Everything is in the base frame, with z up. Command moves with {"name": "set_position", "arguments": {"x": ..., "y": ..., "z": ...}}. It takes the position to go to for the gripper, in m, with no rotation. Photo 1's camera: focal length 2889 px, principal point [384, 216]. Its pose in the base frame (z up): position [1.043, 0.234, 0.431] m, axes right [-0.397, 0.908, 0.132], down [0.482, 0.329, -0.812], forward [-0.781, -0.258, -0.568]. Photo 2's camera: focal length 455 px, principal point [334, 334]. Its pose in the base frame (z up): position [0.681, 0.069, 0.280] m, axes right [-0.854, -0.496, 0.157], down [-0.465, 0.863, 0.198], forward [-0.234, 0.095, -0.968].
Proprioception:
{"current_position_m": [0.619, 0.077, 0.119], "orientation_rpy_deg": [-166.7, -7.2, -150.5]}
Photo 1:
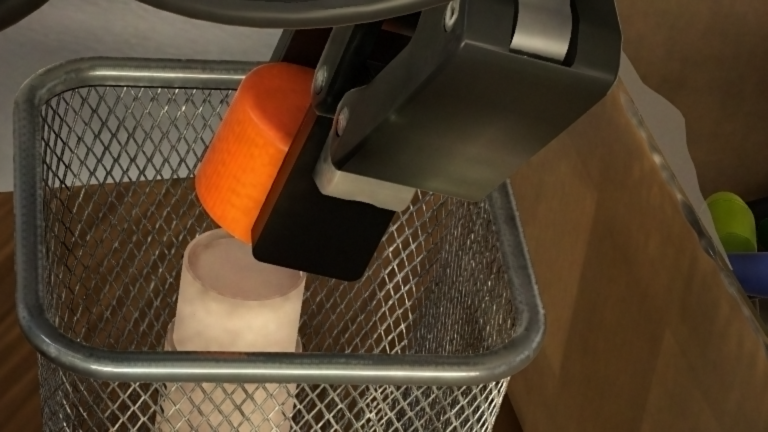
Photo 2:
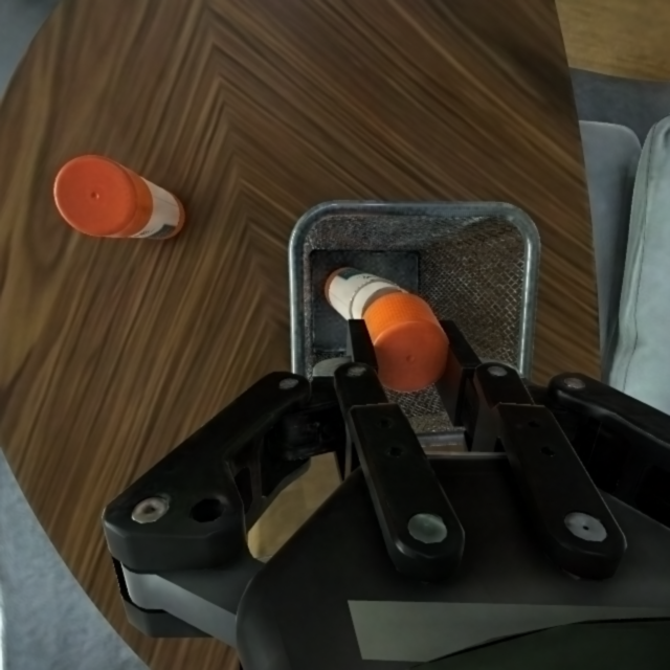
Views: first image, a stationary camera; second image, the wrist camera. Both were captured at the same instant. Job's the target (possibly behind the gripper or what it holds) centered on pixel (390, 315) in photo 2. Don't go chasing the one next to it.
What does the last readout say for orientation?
[-166.7, -7.2, -150.5]
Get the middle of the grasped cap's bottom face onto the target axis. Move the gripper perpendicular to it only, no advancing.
{"name": "set_position", "arguments": {"x": 0.618, "y": 0.075, "z": 0.119}}
